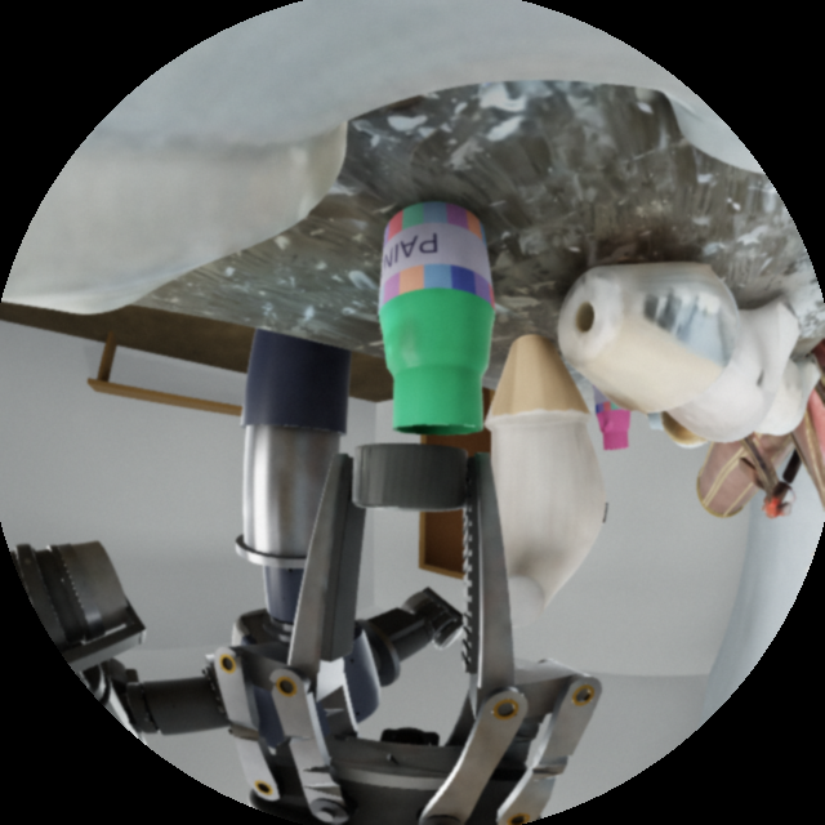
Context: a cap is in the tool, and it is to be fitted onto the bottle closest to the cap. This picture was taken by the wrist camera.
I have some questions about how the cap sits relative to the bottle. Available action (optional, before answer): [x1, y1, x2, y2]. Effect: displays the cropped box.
[250, 280, 510, 540]
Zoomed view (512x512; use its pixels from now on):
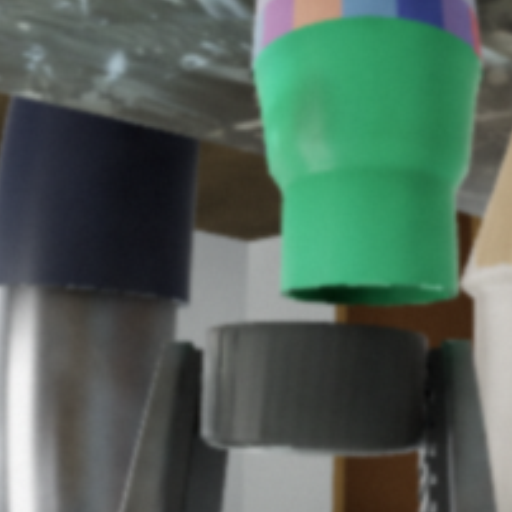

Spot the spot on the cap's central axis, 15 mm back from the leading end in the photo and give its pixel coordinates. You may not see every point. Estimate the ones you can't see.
(313, 432)

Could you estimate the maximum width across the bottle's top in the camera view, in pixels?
179 px

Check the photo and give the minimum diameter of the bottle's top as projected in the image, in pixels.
22 px

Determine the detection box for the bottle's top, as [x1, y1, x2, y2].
[280, 283, 459, 305]

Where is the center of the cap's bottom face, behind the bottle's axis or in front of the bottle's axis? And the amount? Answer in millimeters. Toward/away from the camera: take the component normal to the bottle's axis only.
Can't tell exactly from this view: somewhere between 2 mm in front and 12 mm behind. A closer look or another angle would help.

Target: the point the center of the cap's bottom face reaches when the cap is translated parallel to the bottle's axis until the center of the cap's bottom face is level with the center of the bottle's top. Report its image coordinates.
(316, 297)

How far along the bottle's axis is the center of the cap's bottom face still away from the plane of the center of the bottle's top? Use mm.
7 mm

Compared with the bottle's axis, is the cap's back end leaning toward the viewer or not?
Yes

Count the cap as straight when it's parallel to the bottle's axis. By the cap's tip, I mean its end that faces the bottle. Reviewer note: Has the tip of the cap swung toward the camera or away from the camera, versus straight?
The tip has swung 4.4° away from the camera.

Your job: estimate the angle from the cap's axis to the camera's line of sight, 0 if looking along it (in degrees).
82.9°

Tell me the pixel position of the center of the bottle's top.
(369, 296)

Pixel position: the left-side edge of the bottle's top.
(279, 295)

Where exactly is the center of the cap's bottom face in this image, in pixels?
(316, 338)

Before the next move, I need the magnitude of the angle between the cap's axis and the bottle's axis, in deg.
4.5°
